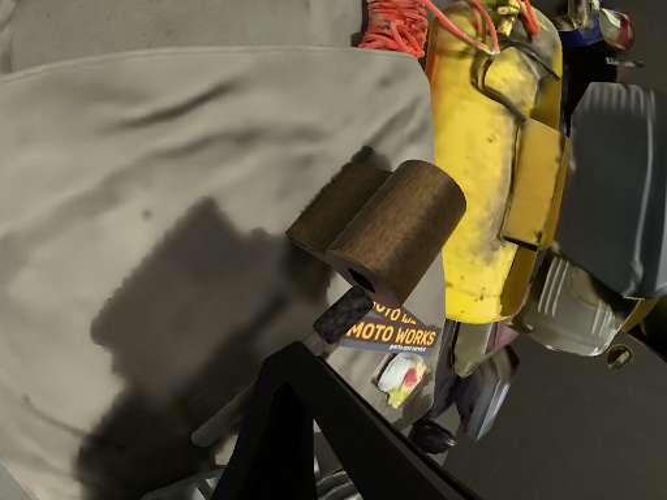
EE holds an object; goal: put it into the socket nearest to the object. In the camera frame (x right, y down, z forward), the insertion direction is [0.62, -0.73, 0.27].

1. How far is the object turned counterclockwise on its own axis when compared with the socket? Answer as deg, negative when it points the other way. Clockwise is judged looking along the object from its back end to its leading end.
6
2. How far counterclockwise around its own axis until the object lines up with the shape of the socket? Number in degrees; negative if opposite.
-6
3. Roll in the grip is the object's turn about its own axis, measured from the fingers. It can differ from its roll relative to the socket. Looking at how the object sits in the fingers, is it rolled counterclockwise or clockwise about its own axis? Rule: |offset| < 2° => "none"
clockwise
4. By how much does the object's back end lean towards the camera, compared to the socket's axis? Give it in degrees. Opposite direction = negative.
-8
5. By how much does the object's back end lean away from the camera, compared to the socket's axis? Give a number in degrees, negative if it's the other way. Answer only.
8
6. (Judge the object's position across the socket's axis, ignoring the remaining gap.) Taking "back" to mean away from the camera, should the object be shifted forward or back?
back
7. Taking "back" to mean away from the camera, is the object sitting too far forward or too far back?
too far forward
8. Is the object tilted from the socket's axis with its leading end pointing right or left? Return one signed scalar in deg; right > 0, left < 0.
8
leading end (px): (366, 293)
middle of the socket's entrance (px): (361, 280)
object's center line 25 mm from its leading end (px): (309, 347)
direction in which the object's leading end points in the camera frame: [0.73, -0.67, 0.11]
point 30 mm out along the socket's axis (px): (307, 348)
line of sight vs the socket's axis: 75°
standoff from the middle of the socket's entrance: 4.9 mm
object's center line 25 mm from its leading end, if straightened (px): (316, 355)
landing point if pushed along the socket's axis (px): (375, 282)
